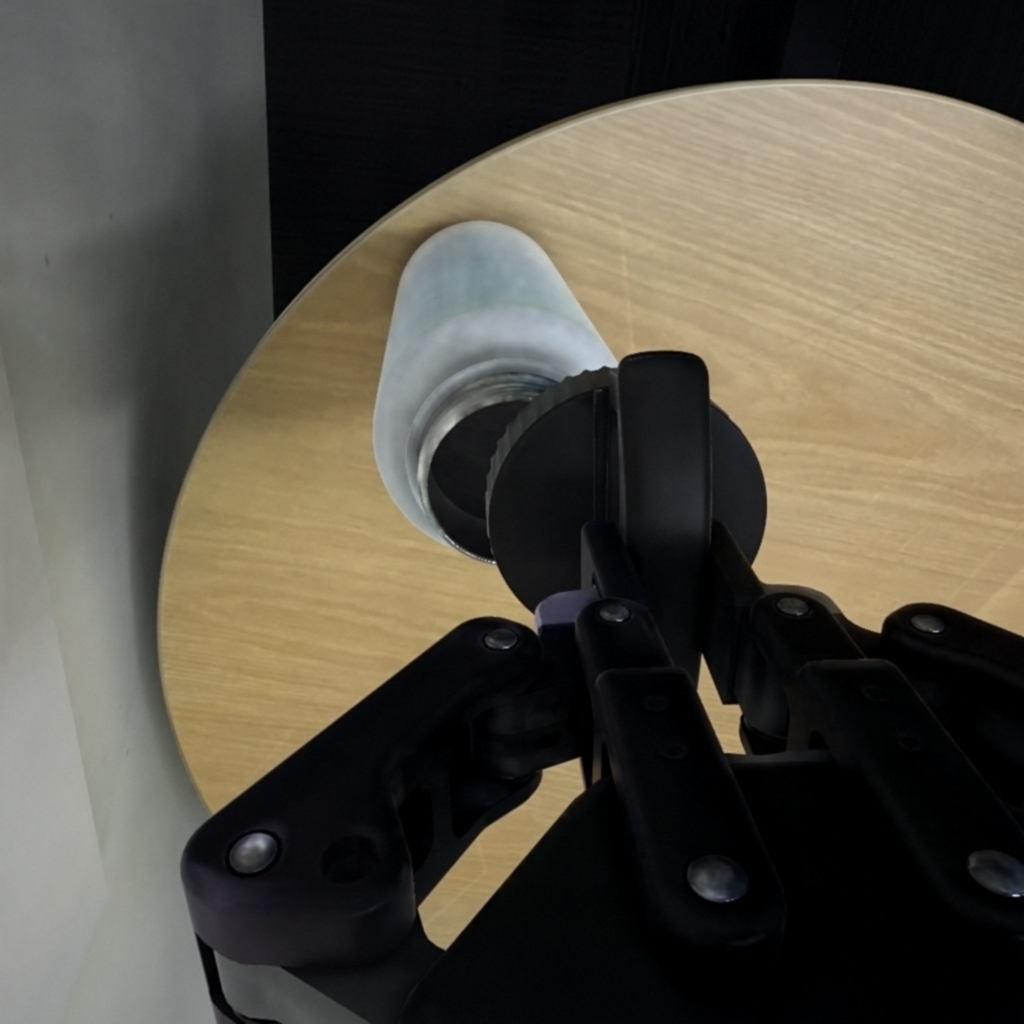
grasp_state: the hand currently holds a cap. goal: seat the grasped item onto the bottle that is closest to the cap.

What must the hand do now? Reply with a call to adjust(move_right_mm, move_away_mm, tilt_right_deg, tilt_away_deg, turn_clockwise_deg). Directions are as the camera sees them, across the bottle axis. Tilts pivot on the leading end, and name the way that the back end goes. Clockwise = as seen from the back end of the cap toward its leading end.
adjust(-26.3, 3.0, 1, 7, 0)
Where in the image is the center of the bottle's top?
(515, 486)
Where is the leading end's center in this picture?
(615, 493)
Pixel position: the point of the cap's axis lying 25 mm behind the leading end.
(631, 528)
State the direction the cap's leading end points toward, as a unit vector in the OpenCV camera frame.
[-0.03, -0.35, 0.94]
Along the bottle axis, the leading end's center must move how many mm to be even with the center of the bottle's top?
29 mm
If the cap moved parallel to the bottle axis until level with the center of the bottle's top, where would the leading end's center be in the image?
(596, 451)
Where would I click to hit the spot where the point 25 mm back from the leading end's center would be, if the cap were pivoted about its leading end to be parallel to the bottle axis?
(635, 538)
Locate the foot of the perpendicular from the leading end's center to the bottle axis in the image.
(524, 531)
